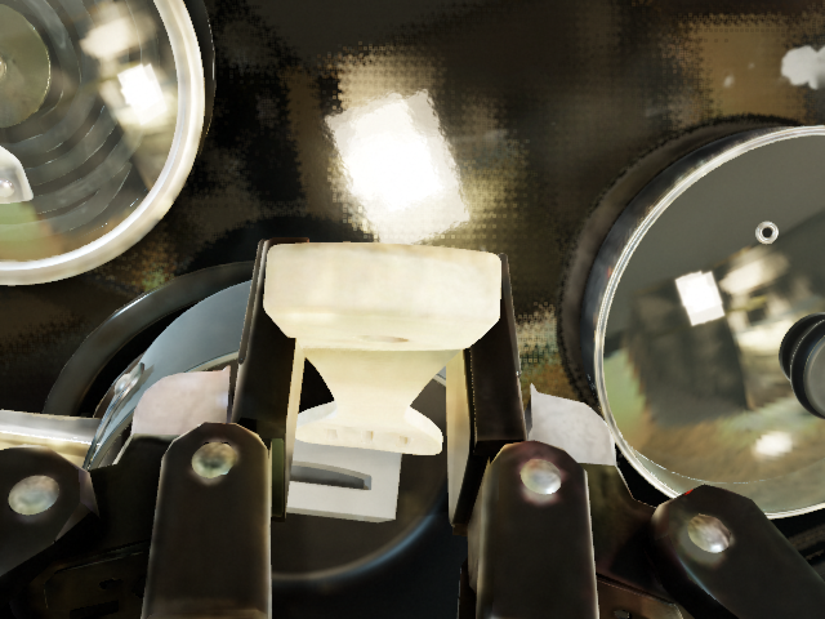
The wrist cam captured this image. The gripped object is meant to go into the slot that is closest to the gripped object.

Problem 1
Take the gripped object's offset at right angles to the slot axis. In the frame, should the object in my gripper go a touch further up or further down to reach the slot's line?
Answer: down
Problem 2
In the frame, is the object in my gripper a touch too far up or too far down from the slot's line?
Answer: up
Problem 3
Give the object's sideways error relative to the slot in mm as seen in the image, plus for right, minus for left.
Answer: +23.7 mm
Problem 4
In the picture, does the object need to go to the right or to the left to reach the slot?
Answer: It needs to go to the left.
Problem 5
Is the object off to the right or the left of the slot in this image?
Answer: The right
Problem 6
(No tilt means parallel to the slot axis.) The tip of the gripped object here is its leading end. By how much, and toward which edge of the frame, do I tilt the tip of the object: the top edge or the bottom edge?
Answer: 3° toward the bottom edge
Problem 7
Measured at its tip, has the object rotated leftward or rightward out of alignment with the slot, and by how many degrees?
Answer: Rightward, 9°
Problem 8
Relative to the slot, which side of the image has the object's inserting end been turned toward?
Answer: Right
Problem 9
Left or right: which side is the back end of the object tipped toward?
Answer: Left
